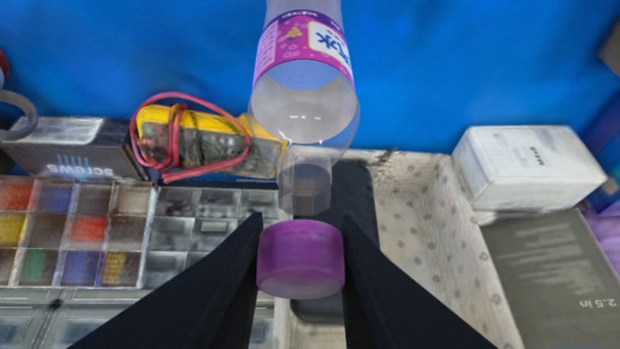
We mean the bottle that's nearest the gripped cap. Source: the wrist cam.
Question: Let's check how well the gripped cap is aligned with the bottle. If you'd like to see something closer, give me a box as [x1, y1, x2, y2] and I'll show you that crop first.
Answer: [180, 90, 400, 310]
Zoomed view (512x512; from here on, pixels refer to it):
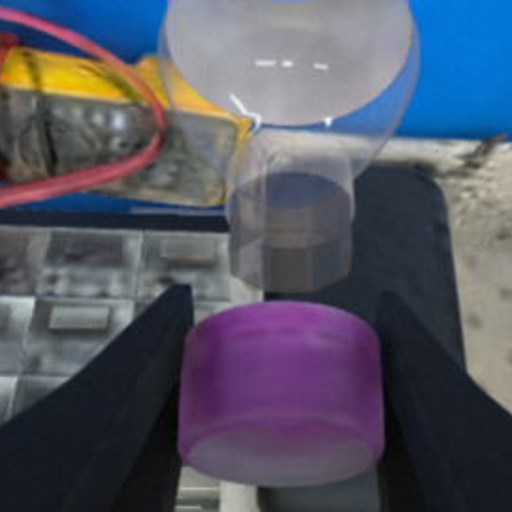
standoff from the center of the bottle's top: 24.5 mm
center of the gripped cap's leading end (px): [282, 348]
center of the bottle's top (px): [290, 262]
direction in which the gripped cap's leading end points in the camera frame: [-0.01, -0.79, 0.61]
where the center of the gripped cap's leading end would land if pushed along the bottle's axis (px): [281, 219]
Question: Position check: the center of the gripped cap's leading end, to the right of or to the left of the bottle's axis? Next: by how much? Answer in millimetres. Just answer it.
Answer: 1.5 mm left
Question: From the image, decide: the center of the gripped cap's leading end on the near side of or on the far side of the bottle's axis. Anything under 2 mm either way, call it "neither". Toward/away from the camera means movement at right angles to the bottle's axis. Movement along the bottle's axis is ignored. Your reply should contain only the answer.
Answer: near side
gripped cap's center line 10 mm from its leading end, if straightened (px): [282, 411]
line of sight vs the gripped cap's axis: 63.9°
